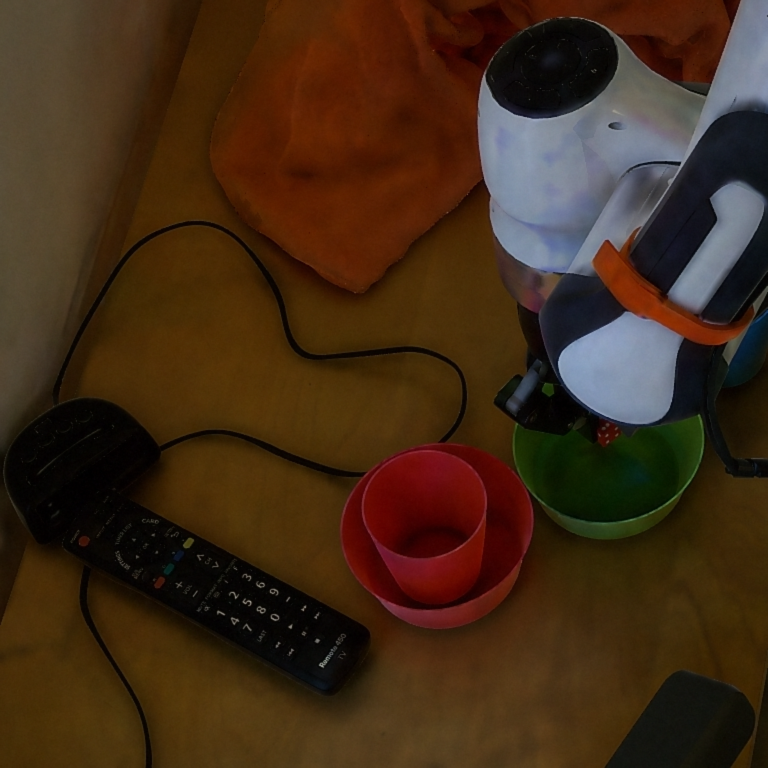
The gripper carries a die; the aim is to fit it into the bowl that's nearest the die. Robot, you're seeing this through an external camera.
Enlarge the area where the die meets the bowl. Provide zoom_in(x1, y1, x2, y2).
zoom_in(388, 240, 768, 620)
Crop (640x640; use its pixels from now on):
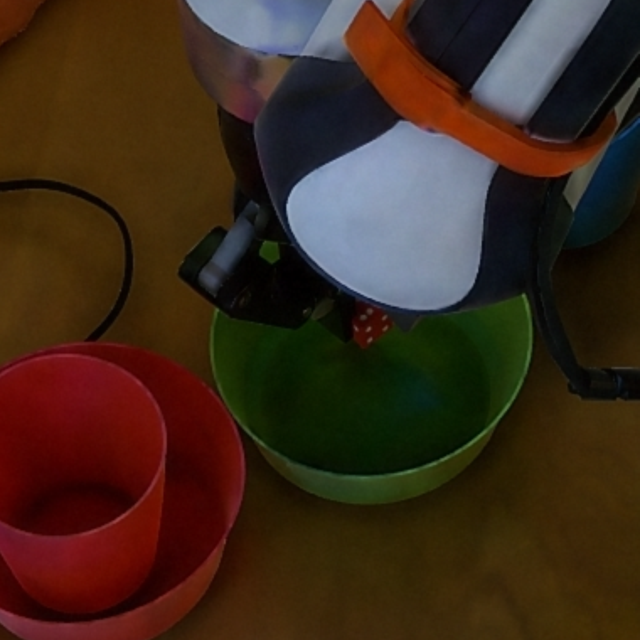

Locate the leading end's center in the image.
(367, 326)

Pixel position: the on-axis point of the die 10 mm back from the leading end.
(365, 312)

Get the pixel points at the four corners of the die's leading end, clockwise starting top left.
(339, 325), (370, 302), (395, 326), (363, 350)

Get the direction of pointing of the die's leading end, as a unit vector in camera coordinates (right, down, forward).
[0.14, 0.52, 0.84]

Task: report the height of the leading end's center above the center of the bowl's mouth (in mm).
7 mm

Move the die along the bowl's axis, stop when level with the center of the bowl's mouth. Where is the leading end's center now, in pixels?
(368, 335)

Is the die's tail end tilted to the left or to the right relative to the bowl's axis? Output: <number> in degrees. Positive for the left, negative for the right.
0

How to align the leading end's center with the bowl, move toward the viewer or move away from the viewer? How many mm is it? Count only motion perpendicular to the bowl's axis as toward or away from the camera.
toward, 1 mm

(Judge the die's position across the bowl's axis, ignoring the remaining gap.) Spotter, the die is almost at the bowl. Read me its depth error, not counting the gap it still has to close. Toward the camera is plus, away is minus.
-1 mm

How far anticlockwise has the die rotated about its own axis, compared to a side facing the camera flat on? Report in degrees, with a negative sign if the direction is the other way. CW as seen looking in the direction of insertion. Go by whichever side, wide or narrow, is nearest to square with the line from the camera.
32

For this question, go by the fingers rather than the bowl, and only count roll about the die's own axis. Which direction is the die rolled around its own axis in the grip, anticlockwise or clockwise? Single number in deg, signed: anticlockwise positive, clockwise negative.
-6
